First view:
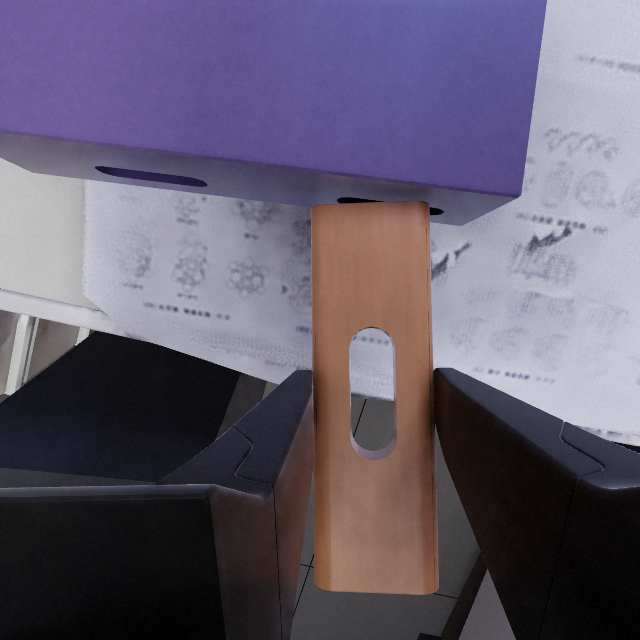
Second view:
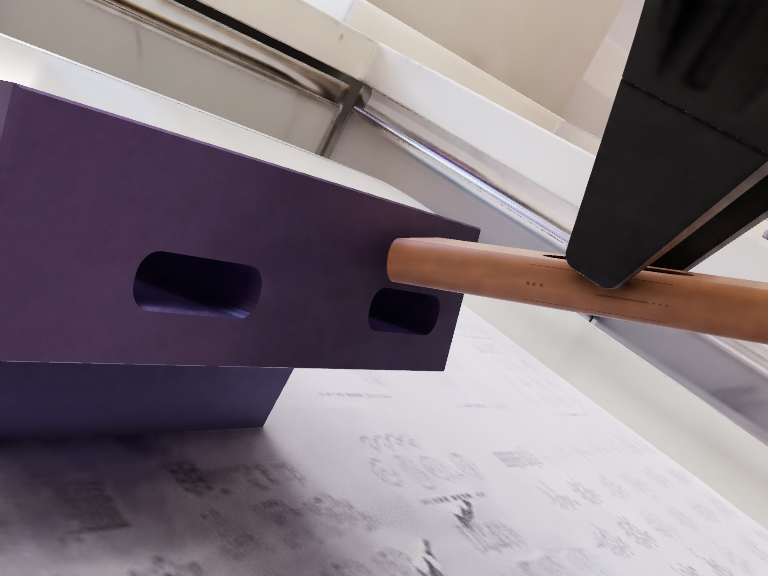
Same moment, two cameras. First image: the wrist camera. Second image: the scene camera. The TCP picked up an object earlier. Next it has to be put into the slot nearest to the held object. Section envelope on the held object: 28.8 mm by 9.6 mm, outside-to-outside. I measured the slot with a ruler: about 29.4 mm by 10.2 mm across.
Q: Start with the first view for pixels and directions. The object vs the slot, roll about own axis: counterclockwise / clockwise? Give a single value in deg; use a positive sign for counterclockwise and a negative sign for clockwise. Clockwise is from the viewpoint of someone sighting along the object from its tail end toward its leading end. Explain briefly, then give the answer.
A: Across its leading end, its midline runs from (311, 210) to (428, 206)
Matched to the slot, that would run from (311, 208) to (427, 208)
So it's rolled about 7° counterclockwise
Answer: 7
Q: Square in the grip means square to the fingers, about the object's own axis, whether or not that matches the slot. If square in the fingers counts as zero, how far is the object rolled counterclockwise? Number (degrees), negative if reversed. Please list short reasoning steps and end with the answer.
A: Across its leading end, its midline runs from (311, 210) to (428, 206)
Square in the fingers, that would run from (311, 208) to (427, 208)
So it's rolled about 6° counterclockwise
Answer: 6
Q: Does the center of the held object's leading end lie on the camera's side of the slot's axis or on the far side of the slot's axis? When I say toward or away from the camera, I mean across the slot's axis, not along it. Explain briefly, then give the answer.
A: The first view: leading end at (369, 208), slot at (390, 206)
The second view: leading end at (417, 258), slot at (406, 312)
Let g be the gap along the axis, d the offset away from the first view's camera, and s the offset to the right in the first view
s ≈ -5.3 mm
In the first view it looks 0.9 mm out along the axis: 0.98 g + 0.22 d = 0.9
In the second view it looks -12.4 mm across the axis (down is positive): 0.97 d - 0.23 s = -12.4
Solving: g = 4.1 mm, d = -14.0 mm
Answer: Camera's side
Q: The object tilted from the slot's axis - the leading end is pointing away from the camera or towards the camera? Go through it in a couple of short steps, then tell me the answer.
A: If it were straight, the object would be seen about 78° from end-on
It's seen about 73° from end-on
Its tail end leans 78 - 73 = 5° towards the camera, so its leading end points away from the camera
Answer: Away
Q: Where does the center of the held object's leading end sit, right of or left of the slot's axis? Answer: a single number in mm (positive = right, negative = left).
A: -5.3
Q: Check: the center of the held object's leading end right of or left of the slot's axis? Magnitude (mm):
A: Left, 5.3 mm
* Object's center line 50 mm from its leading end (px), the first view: (372, 414)
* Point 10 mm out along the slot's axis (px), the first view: (385, 243)
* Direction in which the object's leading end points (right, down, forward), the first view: [-0.01, -1.00, 0.06]
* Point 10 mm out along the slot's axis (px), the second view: (440, 323)
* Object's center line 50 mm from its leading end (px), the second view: (640, 292)
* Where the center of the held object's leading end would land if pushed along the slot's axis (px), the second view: (403, 255)
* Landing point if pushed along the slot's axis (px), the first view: (371, 192)
